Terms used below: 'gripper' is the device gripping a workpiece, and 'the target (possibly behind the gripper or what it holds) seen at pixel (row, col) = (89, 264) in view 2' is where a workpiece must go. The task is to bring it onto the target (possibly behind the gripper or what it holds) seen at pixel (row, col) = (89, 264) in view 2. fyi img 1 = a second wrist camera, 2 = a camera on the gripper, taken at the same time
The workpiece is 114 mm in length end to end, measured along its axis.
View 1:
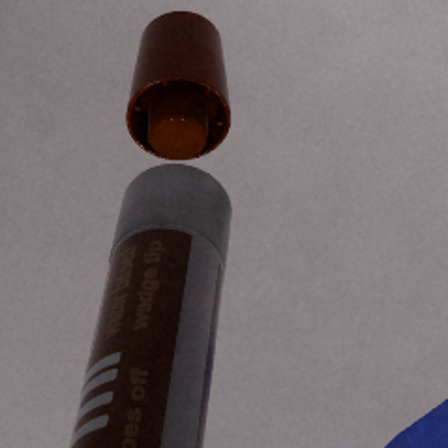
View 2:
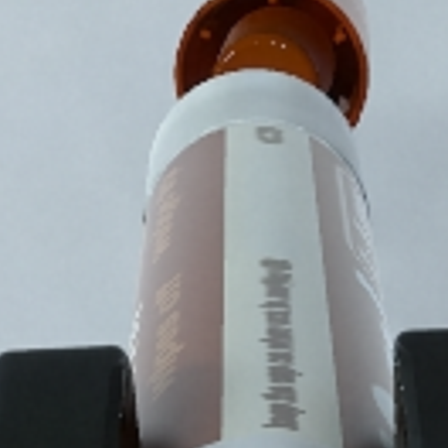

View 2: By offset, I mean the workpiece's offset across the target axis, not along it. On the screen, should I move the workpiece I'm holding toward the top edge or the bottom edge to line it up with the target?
top
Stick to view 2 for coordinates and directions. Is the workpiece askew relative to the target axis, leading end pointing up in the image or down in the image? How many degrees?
1° up
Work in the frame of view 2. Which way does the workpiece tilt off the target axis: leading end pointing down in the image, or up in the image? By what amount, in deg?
1° up
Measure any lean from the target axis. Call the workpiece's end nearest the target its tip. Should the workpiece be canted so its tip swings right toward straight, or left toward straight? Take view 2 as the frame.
Right
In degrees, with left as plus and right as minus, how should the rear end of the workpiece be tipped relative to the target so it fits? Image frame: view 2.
+7°
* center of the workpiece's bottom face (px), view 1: (176, 209)
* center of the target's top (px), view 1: (177, 138)
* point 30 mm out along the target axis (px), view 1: (174, 258)
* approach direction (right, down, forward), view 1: [0.07, -0.68, 0.73]
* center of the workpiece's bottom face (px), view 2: (254, 172)
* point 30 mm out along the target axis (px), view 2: (220, 170)
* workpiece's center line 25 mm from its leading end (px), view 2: (257, 264)
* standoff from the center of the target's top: 21.6 mm
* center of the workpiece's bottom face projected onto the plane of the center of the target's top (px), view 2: (282, 114)
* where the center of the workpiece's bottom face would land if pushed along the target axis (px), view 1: (179, 125)
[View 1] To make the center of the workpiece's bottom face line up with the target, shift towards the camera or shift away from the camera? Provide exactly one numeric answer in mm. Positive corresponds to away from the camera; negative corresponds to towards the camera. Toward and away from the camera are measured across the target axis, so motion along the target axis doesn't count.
2.8
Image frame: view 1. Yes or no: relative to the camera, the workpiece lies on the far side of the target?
No
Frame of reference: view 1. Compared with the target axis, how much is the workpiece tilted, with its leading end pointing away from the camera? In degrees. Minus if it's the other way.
6
